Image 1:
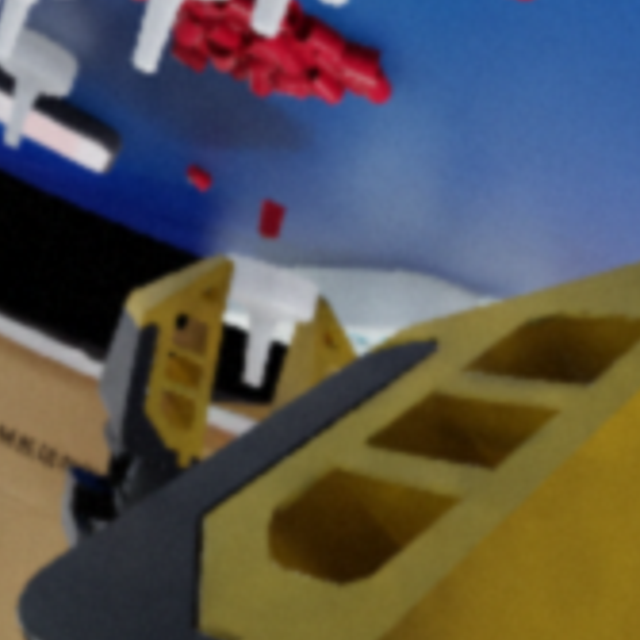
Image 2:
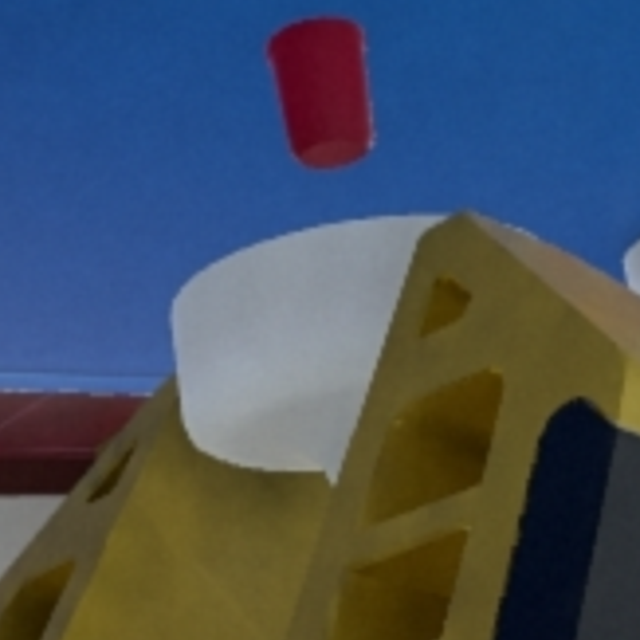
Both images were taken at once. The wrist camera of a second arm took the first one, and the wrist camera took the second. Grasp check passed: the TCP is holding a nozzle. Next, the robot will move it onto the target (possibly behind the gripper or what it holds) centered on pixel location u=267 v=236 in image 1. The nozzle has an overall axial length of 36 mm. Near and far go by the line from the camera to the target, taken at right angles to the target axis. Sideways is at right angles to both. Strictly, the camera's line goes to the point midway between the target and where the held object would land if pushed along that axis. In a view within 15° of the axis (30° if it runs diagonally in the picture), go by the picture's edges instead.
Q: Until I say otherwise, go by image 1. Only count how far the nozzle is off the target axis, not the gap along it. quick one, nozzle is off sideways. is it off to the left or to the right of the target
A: to the right

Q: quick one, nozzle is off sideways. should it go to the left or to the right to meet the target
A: to the left

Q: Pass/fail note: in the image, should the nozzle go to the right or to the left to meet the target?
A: To the left
